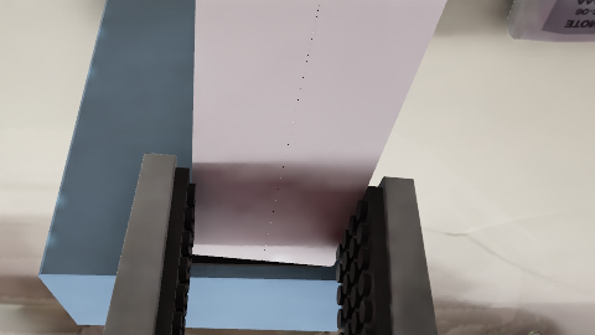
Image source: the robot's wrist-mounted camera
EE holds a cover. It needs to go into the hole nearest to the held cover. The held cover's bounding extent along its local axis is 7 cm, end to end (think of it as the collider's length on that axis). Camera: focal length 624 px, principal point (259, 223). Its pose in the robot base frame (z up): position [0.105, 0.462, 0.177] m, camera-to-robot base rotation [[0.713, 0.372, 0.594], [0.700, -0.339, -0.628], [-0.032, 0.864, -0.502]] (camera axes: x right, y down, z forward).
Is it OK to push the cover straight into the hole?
Not yet. Swing the cover's rear end 9° left and 3° closer to the camera, pivoting on its leading end. Move the cover 4.5 mm left and 6.1 mm farther from the camera. Then slide it straight in.
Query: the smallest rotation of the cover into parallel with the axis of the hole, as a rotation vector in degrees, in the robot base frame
[3, 3, 8]
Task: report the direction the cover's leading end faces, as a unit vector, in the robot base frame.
[0.62, -0.78, 0.07]
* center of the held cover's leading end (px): (262, 255)
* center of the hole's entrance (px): (237, 249)
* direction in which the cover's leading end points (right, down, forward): [-0.10, 0.56, 0.82]
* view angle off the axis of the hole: 28°
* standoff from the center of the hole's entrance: 7.9 mm
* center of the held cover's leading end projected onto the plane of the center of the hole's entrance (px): (263, 274)
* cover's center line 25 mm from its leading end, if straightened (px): (255, 175)
